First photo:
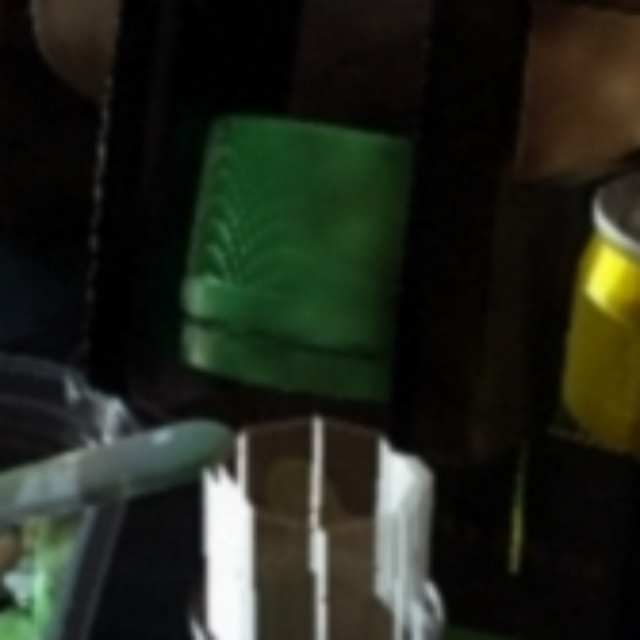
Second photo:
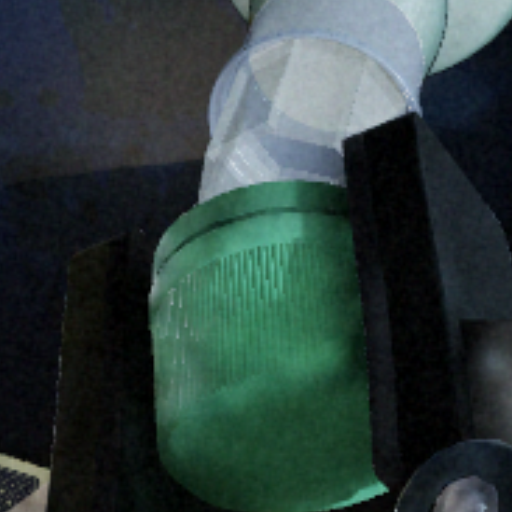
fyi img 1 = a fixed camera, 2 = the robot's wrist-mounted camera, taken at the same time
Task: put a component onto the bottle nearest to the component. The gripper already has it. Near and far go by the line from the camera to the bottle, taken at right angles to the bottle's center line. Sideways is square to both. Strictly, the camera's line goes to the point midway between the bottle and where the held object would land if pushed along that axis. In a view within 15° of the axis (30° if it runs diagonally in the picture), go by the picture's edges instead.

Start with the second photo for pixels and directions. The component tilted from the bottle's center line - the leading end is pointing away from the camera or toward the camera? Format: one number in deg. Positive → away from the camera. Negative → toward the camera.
-11

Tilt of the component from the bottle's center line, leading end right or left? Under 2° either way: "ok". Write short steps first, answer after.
Leading end at [280, 259]
20 mm back along its center line: [299, 442]
If it were straight, that would be at [238, 404]
The difference has a component of 70.4 px right
At about 11.42 px/mm, that's 70.4 / 11.42 = 6.2 mm
Its tail end leans asin(6.2 / 20) = 18° that way, so its leading end points left
Final answer: left
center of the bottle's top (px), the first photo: [319, 472]
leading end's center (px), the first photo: [318, 378]
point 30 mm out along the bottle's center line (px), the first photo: [340, 151]
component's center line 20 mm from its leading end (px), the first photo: [349, 148]
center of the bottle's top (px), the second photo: [290, 204]
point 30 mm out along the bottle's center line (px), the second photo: [229, 411]
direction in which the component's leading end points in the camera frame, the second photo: [-0.09, -0.71, 0.70]
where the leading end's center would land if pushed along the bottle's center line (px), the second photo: [296, 204]
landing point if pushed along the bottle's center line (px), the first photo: [315, 469]
